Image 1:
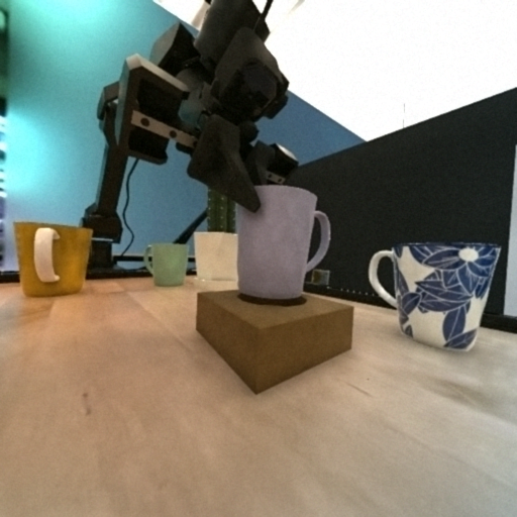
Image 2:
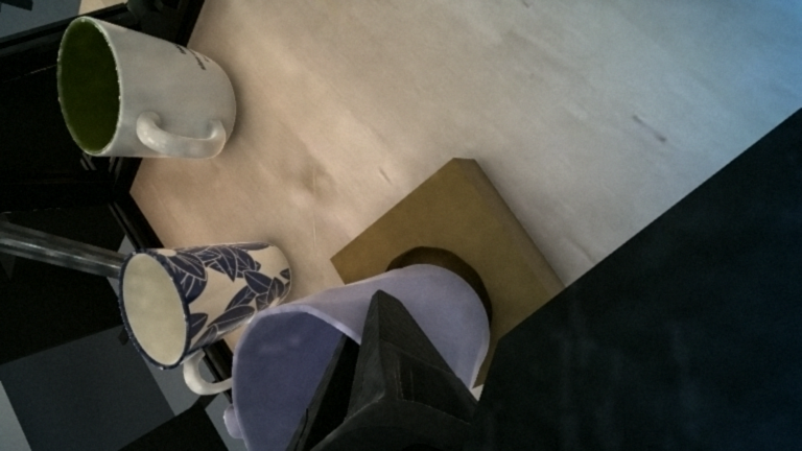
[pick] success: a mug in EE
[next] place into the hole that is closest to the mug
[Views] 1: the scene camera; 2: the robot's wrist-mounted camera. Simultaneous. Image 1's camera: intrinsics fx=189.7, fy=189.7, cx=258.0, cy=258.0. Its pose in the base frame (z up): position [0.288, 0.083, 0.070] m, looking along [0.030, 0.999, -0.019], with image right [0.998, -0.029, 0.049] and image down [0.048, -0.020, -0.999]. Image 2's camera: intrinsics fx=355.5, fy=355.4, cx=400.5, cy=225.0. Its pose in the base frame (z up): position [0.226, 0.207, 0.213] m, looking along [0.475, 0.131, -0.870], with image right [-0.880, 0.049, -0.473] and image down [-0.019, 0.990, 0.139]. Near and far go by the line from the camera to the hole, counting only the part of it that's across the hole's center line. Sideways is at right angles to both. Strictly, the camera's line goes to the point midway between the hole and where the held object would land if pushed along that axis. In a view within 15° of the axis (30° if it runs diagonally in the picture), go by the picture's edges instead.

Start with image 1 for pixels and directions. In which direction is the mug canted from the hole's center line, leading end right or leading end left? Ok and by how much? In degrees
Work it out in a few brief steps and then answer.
Leading end at (269, 290)
50 mm back along its center line: (272, 245)
If it were straight, that would be at (271, 245)
The difference has a component of 1.0 px right
At about 0.92 px/mm, that's 1.0 / 0.92 = 1.1 mm
Its tail end leans asin(1.1 / 50) = 1° that way, so its leading end points left
Answer: Left, 1 degree
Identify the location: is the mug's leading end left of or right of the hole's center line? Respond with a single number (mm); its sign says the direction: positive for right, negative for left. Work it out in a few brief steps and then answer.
Leading end at (269, 290), hole at (271, 297)
Gap along the axis ≈ 5.2 mm
Pushed straight in, it lands at (269, 295)
Its miss has a component of 2.8 px left
Scale that way ≈ 0.93 px/mm
Offset = 2.8 / 0.93 = 3.0 mm
Answer: -3.0
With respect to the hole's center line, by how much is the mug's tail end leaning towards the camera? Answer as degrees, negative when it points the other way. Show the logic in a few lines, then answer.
If it were straight, the mug would be seen about 79° from end-on
It's seen about 79° from end-on
Its tail end leans 79 - 79 = 0°
Answer: 0
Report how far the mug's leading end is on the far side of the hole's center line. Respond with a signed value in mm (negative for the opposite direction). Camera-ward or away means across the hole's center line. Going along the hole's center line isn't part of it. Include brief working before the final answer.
Image 1: leading end at (269, 290), hole at (271, 297)
Image 2: leading end at (431, 321), hole at (431, 305)
Let g be the gap along the axis, d the offset away from image 1's camera, and s the offset to the right in image 1
s ≈ -3.0 mm
In image 1 it looks 6.6 mm out along the axis: 0.98 g + 0.21 d = 6.6
In image 2 it looks 6.9 mm across the axis (down is positive): 0.67 d - 0.75 s = 6.9
Solving: g = 5.2 mm, d = 6.9 mm
Answer: +6.9
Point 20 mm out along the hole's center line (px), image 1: (272, 278)
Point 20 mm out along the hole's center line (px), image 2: (416, 318)
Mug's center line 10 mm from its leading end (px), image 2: (424, 327)
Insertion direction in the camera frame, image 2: [0.47, -0.14, 0.87]
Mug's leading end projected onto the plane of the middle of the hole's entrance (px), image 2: (435, 318)
